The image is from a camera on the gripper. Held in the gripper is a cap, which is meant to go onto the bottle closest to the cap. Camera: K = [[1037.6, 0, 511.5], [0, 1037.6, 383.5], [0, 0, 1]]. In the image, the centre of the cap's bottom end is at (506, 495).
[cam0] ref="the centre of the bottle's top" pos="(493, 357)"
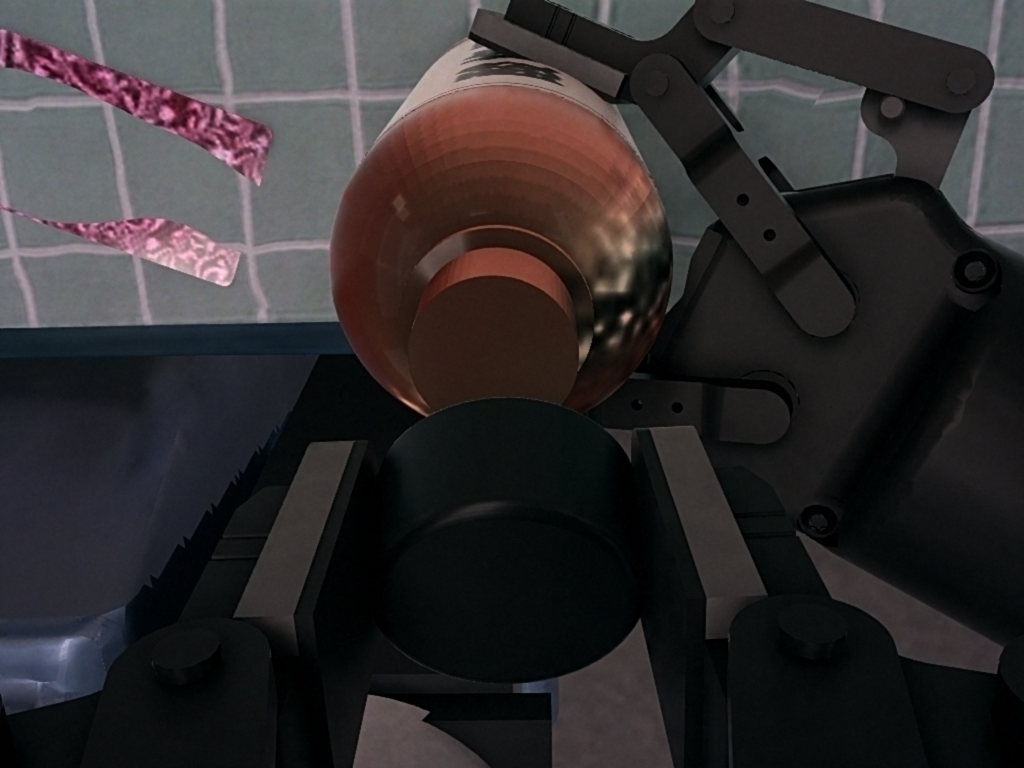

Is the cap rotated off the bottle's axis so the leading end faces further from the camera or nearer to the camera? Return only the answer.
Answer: nearer
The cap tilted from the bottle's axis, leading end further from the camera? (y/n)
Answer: no
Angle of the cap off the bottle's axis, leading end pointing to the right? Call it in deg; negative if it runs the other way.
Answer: -2.3
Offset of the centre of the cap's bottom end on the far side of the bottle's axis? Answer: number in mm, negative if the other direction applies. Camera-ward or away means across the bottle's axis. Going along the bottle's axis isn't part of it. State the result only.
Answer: 3.9
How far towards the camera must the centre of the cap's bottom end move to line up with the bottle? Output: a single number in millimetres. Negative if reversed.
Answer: 3.9
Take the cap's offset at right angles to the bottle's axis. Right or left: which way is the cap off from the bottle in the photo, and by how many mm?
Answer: Right, 2.8 mm
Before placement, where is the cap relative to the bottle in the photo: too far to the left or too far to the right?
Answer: It's too far to the right.
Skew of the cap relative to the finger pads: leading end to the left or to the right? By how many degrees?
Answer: 0.6° right
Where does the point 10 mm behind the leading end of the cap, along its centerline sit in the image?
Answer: (506, 559)
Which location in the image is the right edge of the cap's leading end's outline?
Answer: (635, 500)
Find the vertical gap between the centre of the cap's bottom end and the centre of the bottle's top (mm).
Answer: 32.9
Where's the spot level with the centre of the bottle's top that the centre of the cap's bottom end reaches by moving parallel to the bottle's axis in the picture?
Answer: (511, 383)
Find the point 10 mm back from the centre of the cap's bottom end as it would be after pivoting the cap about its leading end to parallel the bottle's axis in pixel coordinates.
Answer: (504, 541)
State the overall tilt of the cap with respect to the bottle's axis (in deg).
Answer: 15.0
